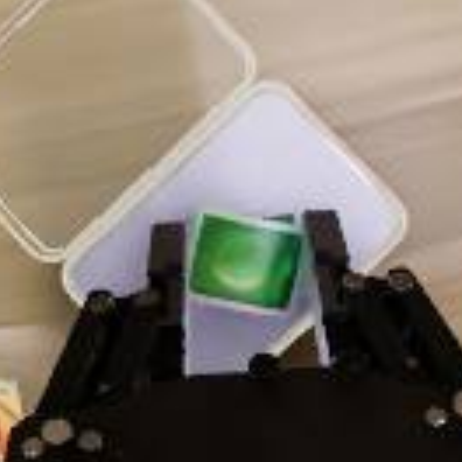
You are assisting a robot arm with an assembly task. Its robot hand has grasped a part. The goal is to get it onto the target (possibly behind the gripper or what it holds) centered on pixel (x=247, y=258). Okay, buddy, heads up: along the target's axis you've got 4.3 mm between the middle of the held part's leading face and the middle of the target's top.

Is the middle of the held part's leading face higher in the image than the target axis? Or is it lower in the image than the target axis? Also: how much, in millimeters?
0.2 mm lower
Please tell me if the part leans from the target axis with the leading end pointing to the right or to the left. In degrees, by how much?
Unclear from this view: probably between 8.0° left and 25.0° right. A closer look or another angle would help.
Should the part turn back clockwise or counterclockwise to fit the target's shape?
counterclockwise
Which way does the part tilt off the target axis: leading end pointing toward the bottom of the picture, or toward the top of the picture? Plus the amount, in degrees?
Hard to tell from this view: somewhere between 22.0° up and 10.0° down. I'd look again from closer, or from another side.
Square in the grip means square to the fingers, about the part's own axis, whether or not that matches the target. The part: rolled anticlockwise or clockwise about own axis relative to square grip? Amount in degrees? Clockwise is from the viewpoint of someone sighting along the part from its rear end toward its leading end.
16.5° clockwise
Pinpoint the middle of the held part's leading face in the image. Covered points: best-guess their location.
(245,262)
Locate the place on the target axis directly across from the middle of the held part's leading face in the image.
(247,262)
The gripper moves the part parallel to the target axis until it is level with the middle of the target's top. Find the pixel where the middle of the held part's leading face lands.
(245,258)
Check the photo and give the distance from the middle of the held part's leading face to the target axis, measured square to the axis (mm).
0.5
